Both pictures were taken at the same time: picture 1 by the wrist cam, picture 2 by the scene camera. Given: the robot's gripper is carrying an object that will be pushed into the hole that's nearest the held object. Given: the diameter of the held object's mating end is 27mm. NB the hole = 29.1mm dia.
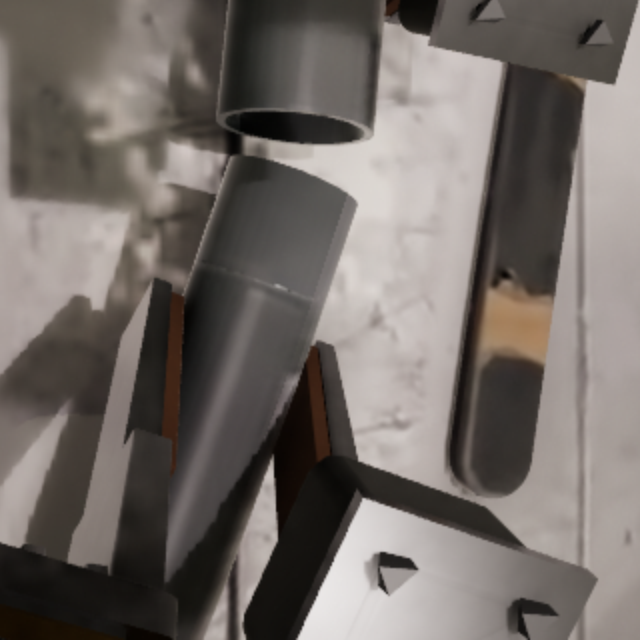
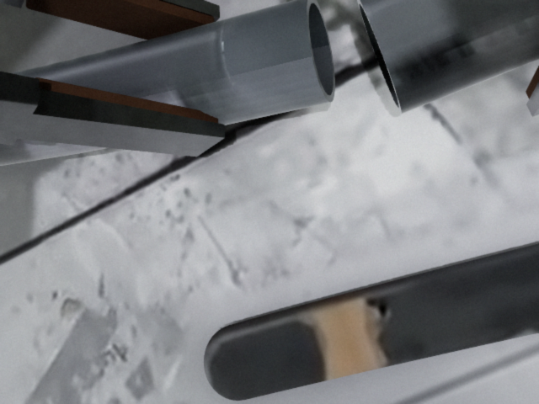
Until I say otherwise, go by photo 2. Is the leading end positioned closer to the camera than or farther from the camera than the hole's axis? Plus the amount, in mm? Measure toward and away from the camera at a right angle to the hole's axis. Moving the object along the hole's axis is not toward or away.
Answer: 8 mm closer
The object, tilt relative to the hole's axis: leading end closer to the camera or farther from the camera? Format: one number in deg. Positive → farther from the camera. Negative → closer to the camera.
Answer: -9
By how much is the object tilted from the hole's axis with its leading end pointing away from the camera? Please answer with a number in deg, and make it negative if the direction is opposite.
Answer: -9
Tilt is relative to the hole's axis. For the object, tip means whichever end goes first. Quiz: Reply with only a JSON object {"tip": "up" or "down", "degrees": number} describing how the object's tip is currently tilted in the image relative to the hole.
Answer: {"tip": "down", "degrees": 11}
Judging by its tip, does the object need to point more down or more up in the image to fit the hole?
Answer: up
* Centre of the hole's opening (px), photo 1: (294, 126)
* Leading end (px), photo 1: (293, 182)
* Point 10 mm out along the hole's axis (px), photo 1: (289, 173)
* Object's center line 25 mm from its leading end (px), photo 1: (249, 300)
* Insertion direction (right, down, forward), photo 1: [0.10, -0.99, 0.06]
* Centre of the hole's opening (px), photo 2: (380, 55)
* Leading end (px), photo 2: (322, 49)
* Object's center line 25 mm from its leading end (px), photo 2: (231, 69)
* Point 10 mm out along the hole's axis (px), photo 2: (345, 70)
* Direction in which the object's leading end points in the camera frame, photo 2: [0.94, -0.13, -0.31]
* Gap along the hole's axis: 13 mm
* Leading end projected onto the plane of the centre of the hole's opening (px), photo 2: (371, 27)
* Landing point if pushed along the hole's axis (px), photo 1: (300, 115)
